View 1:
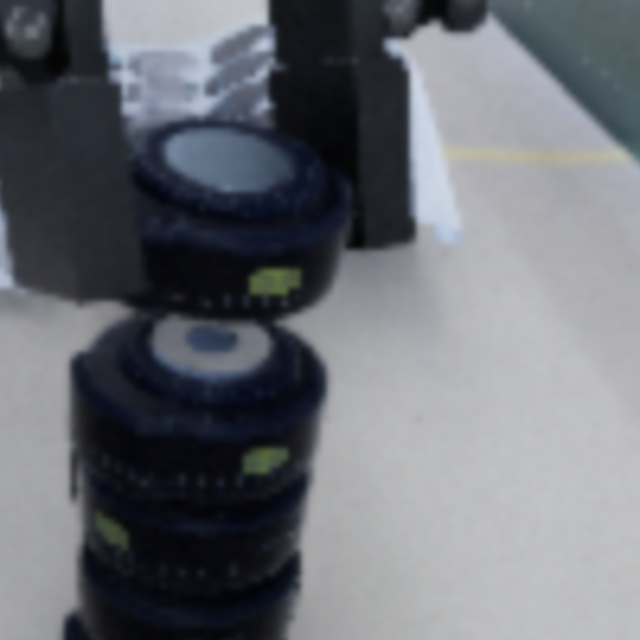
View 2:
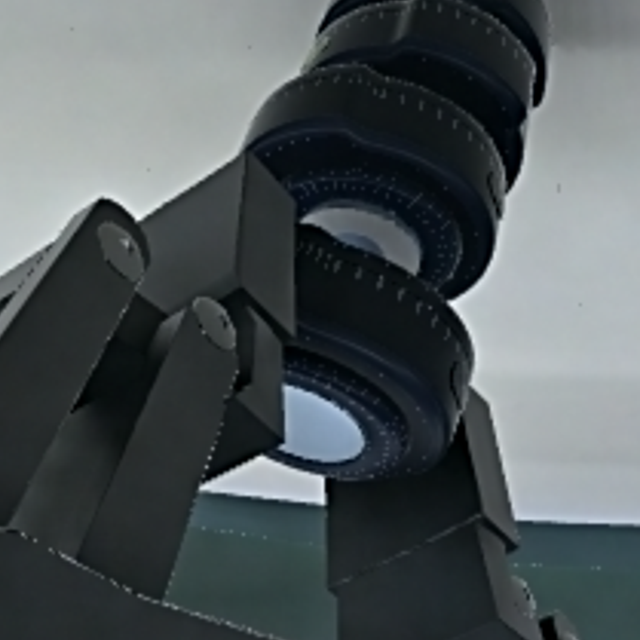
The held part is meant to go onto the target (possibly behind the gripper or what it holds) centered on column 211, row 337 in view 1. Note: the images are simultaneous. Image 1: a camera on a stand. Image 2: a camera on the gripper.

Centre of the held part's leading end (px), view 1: [205, 253]
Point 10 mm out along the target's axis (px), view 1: [219, 262]
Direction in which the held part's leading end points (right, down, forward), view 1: [-0.17, 0.81, 0.56]
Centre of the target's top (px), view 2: [355, 255]
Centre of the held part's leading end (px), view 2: [331, 321]
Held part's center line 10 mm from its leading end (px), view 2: [297, 400]
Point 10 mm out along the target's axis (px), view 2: [332, 325]
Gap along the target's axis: 11 mm
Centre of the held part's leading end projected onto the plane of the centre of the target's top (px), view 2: [355, 245]
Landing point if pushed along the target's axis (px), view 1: [197, 335]
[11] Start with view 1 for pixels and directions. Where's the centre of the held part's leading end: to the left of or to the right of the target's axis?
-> Left
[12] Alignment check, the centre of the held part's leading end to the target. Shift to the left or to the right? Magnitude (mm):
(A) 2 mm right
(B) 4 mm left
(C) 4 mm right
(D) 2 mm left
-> A
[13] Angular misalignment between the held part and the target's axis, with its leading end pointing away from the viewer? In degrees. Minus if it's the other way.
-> 5
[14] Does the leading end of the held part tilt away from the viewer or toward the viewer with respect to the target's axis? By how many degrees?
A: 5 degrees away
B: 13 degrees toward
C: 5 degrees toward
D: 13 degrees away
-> A
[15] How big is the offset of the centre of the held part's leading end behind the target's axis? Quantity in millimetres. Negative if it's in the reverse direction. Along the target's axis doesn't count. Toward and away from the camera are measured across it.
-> 0
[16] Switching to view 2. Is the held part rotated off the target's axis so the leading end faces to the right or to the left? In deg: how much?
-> Right, 4 degrees
